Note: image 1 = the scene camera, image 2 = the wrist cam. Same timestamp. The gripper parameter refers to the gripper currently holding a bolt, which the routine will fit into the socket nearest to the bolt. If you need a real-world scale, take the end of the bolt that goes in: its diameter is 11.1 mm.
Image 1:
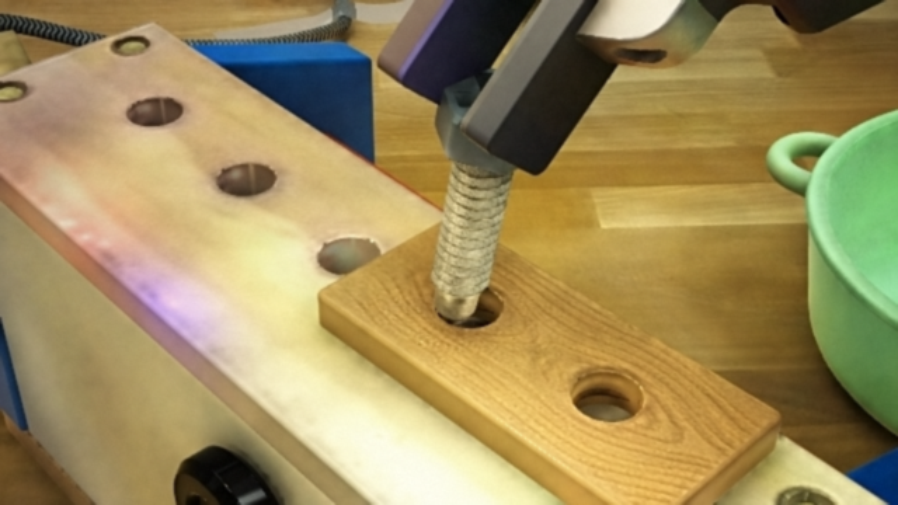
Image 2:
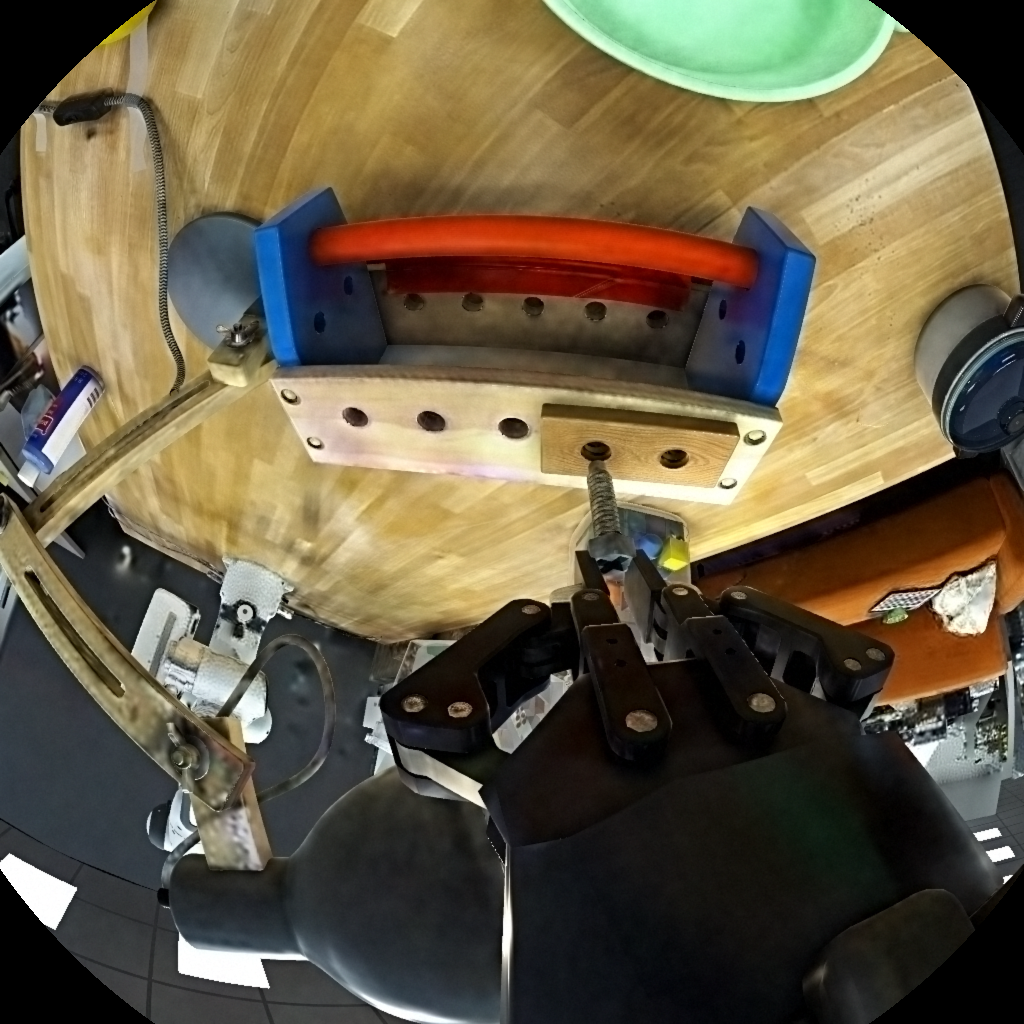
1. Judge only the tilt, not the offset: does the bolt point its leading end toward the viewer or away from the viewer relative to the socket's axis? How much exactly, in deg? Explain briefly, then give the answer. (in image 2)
If it were straight, the bolt would be seen about 52° from end-on
It's seen about 50° from end-on
Its tail end leans 52 - 50 = 2° toward the viewer, so its leading end points away from the viewer
Final answer: Away, 2 degrees
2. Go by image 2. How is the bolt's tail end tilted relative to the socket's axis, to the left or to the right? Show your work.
Leading end at (597, 465)
50 mm back along its center line: (611, 563)
If it were straight, that would be at (593, 565)
The difference has a component of 18.2 px to the right
At about 2.54 px/mm, that's 18.2 / 2.54 = 7.2 mm
Its tail end leans asin(7.2 / 50) = 8° that way, so its leading end points to the left
Final answer: Right
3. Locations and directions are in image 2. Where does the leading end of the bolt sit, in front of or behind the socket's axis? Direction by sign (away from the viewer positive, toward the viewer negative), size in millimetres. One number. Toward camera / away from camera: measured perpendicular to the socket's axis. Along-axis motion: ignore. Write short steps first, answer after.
Image 2: leading end at (597, 465), socket at (596, 452)
Image 1: leading end at (454, 306), socket at (469, 305)
Let g be the gap along the axis, d the offset away from image 2's camera, and s the offset to the right in image 2
s ≈ 0.5 mm
In image 2 it looks 6.0 mm out along the axis: 0.77 g + 0.64 d = 6.0
In image 1 it looks -0.3 mm out along the axis: 0.77 g - 0.5 d - 0.4 s = -0.3
Solving: g = 3.3 mm, d = 5.4 mm
Final answer: 5.4
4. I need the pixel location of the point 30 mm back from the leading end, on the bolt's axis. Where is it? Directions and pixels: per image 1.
(477, 190)
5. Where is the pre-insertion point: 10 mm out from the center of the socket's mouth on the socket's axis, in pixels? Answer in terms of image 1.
(470, 266)
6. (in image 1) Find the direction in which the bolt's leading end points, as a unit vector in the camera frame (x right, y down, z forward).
[-0.14, 0.74, 0.66]
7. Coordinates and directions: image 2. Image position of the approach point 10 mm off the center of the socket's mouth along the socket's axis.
(595, 469)
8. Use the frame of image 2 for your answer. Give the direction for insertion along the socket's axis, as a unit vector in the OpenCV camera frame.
[0.13, -0.85, 0.52]
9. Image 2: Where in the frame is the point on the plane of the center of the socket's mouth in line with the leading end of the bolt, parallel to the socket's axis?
(597, 459)
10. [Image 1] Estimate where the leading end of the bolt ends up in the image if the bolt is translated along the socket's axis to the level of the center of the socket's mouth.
(454, 319)
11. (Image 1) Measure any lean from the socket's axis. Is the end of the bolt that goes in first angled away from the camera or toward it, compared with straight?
away
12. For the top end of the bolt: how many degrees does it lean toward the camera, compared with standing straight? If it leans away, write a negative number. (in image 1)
+4°
